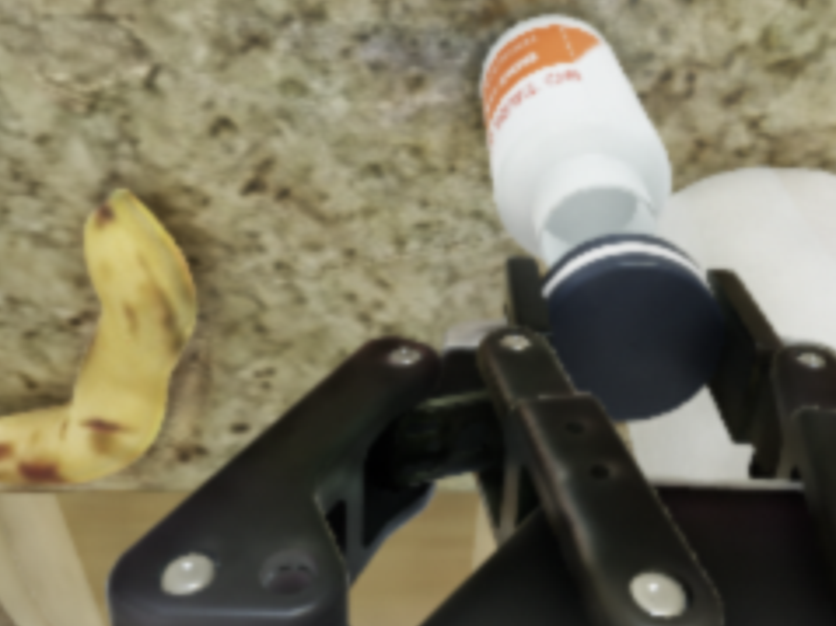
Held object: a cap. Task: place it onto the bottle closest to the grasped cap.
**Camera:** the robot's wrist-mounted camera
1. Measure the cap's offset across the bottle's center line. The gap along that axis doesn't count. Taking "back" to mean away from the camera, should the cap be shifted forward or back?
back

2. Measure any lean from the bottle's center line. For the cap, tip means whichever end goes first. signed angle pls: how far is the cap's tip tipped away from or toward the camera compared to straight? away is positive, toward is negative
+10°
